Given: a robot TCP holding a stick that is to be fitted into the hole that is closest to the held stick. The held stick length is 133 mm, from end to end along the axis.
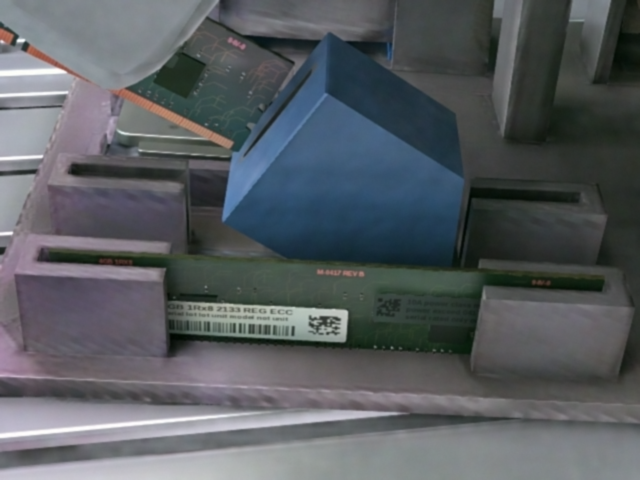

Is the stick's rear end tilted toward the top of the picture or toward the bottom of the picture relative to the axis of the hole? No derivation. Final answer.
down
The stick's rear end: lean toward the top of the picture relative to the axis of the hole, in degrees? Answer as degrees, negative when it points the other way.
-5
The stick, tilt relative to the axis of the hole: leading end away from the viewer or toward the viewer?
toward
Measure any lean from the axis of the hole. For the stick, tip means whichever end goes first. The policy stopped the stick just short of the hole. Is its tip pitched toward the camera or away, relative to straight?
Its tip is pitched toward the camera.
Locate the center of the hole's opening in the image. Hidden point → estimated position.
(276,115)
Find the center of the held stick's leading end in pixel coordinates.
(265,109)
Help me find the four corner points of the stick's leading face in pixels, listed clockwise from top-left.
(295,62), (294,64), (238,153), (238,150)
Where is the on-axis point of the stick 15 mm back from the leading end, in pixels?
(213,82)
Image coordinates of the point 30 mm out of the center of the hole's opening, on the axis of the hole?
(175,53)
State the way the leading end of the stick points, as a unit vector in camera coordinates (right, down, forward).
[0.87, 0.41, 0.29]
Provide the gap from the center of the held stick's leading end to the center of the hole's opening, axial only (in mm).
3 mm
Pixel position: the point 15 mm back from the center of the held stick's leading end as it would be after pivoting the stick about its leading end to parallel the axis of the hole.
(215,78)
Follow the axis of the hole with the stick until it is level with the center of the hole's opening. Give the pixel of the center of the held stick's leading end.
(276,115)
